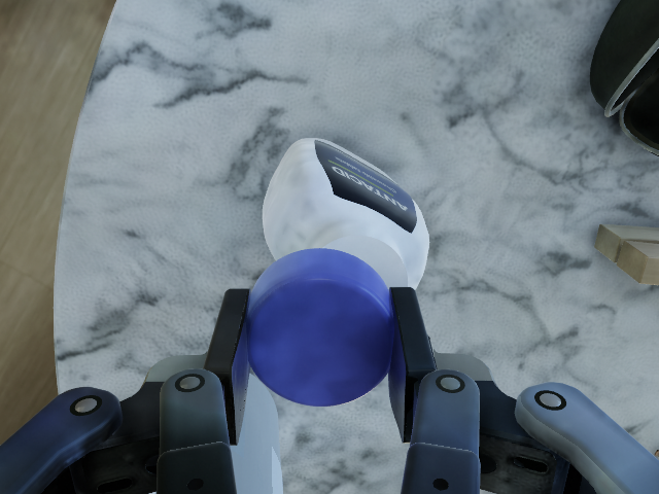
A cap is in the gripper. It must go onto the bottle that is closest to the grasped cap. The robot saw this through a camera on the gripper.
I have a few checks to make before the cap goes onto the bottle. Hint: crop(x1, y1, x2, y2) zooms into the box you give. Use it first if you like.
crop(220, 110, 540, 430)
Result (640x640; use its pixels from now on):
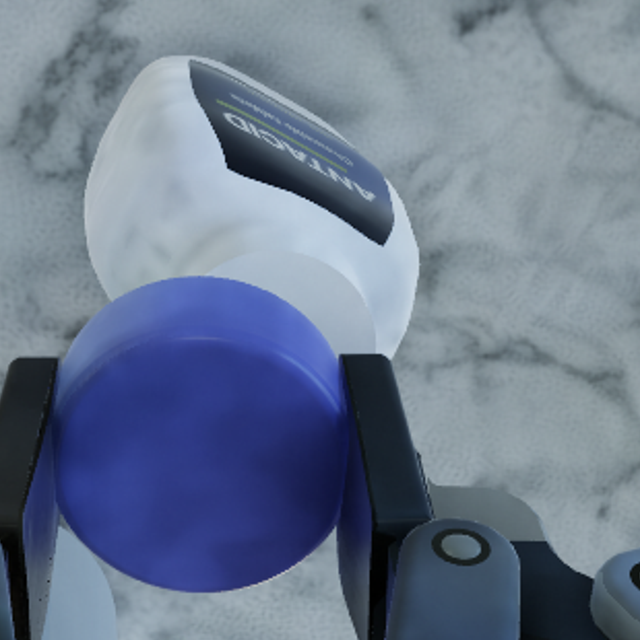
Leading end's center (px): [201, 409]
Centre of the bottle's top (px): [272, 350]
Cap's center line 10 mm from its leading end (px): [201, 448]
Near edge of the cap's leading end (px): [182, 275]
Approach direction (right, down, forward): [-0.04, -0.34, 0.94]
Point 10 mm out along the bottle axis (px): [277, 374]
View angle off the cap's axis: 30.1 degrees
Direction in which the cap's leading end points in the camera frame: [-0.01, -0.40, 0.92]
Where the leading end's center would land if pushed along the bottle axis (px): [196, 300]
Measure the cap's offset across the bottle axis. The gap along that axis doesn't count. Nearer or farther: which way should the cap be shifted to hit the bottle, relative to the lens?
Farther
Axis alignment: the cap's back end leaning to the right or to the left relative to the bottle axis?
Left
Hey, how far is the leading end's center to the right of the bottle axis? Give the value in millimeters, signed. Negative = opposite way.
-12
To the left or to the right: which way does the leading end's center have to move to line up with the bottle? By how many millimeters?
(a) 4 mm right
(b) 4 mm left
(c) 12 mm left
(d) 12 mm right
d
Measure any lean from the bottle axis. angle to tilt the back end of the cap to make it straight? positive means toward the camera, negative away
+3.6°
